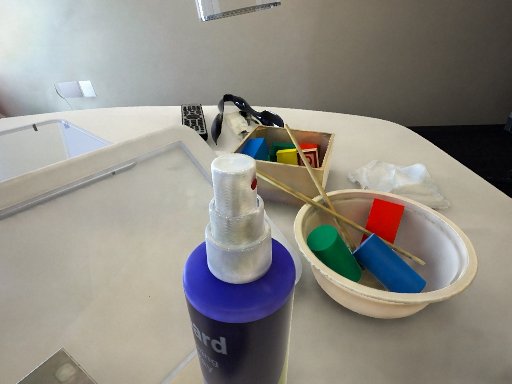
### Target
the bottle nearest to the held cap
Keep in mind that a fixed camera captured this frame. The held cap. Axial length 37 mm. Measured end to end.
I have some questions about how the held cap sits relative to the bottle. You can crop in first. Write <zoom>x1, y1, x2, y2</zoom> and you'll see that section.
<zoom>90, 0, 380, 290</zoom>
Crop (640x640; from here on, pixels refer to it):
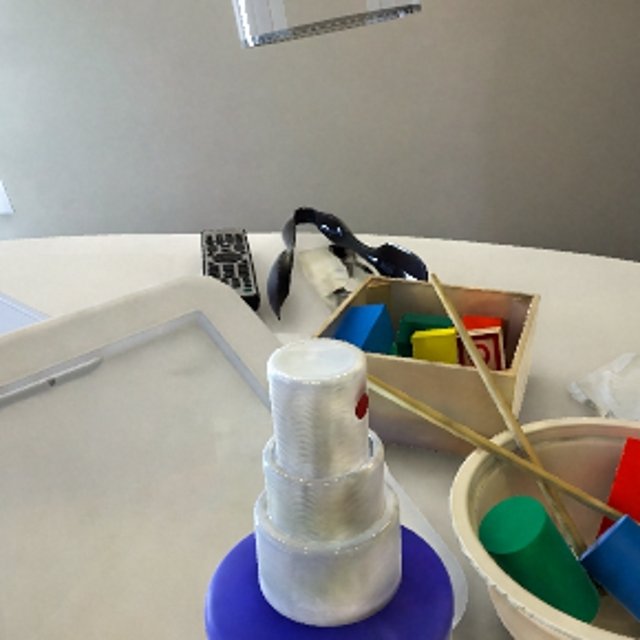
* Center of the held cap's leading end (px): (331, 30)
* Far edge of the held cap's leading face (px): (330, 32)
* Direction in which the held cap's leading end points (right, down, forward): [0.17, 0.86, 0.49]
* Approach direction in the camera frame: [0.00, 0.85, 0.53]
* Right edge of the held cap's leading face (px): (421, 12)
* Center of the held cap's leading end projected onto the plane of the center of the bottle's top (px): (340, 353)
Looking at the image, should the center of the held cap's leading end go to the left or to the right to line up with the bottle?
Left
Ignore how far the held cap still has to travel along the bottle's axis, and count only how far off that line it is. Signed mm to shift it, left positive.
4 mm
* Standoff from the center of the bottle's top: 45 mm
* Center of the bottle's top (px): (316, 357)
